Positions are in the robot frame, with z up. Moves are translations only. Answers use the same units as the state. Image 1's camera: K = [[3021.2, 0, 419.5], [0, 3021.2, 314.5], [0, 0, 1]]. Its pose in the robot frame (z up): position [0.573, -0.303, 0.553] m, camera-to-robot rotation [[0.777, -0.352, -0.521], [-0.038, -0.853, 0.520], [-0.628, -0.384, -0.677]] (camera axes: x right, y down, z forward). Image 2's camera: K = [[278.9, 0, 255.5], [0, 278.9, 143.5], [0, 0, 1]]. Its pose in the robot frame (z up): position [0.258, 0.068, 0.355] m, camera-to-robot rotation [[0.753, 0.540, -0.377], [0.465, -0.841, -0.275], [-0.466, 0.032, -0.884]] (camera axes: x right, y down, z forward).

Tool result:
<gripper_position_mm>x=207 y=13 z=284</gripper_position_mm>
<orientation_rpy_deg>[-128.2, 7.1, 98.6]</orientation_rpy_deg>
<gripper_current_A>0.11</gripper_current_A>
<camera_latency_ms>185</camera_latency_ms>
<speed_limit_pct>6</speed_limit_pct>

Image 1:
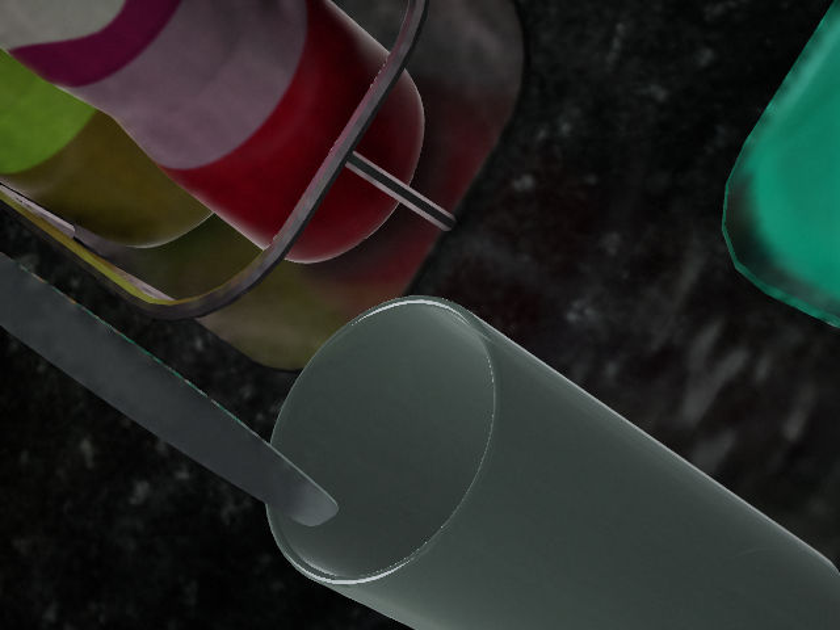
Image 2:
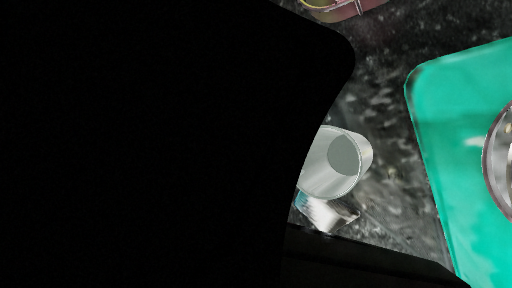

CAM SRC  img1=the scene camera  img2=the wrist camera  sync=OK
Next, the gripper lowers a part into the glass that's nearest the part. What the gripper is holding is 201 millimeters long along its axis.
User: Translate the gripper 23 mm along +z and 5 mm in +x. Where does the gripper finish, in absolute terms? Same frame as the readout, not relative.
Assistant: x=212 y=13 z=307
